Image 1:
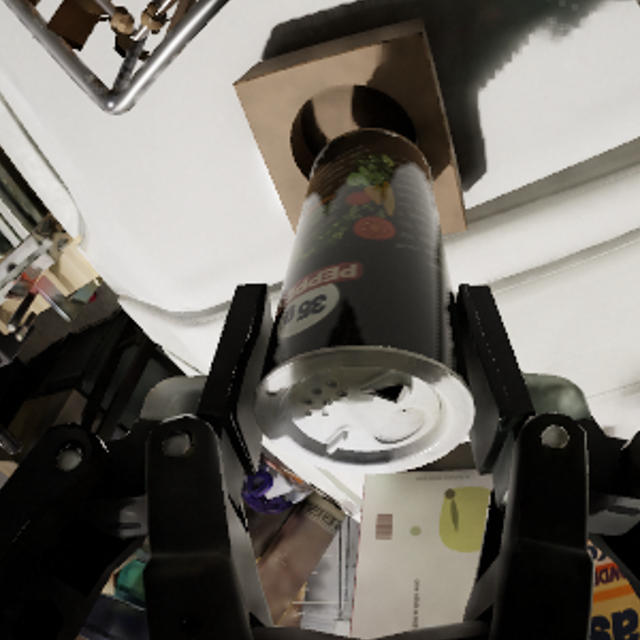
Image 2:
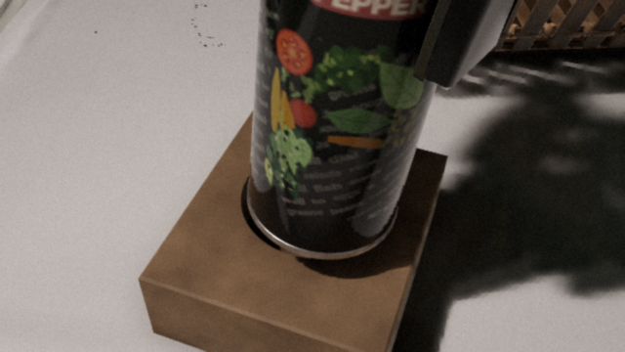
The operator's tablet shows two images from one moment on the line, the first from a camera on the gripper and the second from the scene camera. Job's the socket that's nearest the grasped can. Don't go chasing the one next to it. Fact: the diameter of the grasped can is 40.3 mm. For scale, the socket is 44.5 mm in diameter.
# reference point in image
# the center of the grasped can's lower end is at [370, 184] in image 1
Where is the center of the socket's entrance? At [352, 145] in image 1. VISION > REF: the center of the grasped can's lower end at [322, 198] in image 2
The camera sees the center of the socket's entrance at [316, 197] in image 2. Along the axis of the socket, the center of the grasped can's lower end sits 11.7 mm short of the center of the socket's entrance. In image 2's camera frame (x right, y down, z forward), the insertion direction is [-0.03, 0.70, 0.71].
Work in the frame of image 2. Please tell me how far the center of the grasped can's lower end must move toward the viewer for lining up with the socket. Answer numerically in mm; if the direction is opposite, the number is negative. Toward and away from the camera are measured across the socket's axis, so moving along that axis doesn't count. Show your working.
Image 2: leading end at [322, 198], socket at [316, 197]
Image 1: leading end at [370, 184], socket at [352, 145]
Let g be the gap along the axis, d the offset away from image 2's camera, and s the offset to the right in image 2
s ≈ 1.5 mm
In image 2 it looks -0.2 mm out along the axis: 0.68 g + 0.74 d = -0.2
In image 1 it looks 10.5 mm out along the axis: 0.43 g - 0.58 d - 0.69 s = 10.5
Solving: g = 11.8 mm, d = -11.1 mm
Answer: -11.1
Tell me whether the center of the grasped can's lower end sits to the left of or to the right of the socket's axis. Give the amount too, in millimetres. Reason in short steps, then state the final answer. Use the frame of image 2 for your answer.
Leading end at [322, 198], socket at [316, 197]
Gap along the axis ≈ 11.7 mm
Pushed straight in, it lands at [320, 226]
Its miss has a component of 5.2 px to the right
Scale that way ≈ 3.48 px/mm
Offset = 5.2 / 3.48 = 1.5 mm
Answer: 1.5 mm right
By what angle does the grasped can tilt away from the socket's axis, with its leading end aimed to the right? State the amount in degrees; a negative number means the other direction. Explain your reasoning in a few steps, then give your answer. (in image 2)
Leading end at [322, 198]
50 mm back along its center line: [350, 43]
If it were straight, that would be at [331, 39]
The difference has a component of 20.1 px to the right
At about 4.73 px/mm, that's 20.1 / 4.73 = 4.2 mm
Its tail end leans asin(4.2 / 50) = 5° that way, so its leading end points to the left
Answer: -5
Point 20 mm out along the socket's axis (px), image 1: [344, 172]
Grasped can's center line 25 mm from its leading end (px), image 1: [369, 224]
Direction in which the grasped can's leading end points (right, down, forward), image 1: [0.03, -0.51, 0.86]
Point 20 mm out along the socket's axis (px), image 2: [319, 147]
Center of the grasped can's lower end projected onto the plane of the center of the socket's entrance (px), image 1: [373, 168]
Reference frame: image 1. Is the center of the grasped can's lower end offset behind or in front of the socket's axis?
Behind
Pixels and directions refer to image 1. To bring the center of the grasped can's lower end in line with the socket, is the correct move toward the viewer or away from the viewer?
Toward
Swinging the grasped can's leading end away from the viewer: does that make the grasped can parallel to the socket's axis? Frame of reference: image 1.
No
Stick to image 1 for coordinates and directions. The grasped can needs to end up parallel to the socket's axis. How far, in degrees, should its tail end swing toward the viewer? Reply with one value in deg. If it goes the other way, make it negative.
-3
